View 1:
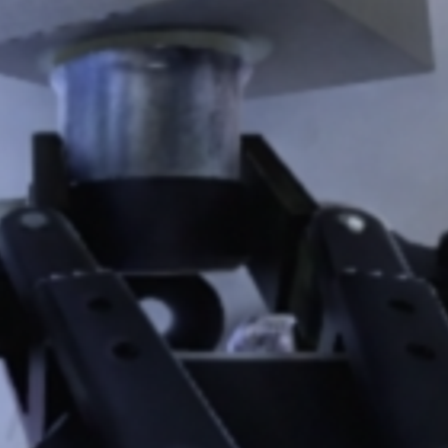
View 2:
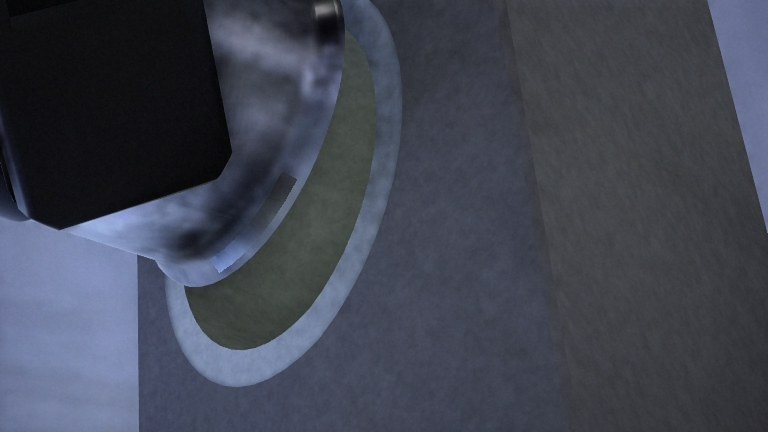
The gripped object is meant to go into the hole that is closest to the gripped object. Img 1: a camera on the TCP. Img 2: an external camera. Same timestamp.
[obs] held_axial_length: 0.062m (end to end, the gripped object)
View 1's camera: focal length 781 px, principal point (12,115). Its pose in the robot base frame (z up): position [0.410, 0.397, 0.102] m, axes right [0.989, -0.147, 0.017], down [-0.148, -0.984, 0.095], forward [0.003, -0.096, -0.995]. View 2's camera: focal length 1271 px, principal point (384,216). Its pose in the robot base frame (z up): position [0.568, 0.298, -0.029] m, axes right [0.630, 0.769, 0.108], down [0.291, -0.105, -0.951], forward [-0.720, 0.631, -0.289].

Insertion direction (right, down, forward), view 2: [0.79, 0.21, 0.58]
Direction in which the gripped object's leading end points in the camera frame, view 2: [0.79, 0.27, 0.56]
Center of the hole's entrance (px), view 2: (268,182)

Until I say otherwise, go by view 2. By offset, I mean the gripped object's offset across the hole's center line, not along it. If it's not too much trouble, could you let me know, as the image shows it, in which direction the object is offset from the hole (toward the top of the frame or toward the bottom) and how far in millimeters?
Toward the top of the frame, 6.0 mm

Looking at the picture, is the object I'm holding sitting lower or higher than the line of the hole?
higher
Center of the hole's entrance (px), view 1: (149,58)
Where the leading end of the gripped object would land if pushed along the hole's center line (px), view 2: (278,135)
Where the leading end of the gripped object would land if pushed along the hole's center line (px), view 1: (147,51)

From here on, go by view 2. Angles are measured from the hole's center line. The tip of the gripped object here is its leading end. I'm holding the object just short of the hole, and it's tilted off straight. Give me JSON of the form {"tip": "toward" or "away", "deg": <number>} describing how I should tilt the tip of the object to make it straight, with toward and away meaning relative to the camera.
{"tip": "away", "deg": 1.5}
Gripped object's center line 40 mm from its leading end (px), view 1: (150,264)
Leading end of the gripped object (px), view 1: (148,76)
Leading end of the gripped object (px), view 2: (242,124)

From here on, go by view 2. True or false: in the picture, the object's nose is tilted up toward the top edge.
False

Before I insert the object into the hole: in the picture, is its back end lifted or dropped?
Lifted
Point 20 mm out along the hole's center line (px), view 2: (124,144)
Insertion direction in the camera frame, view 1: [0.00, -0.98, 0.19]
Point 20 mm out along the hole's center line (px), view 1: (152,147)
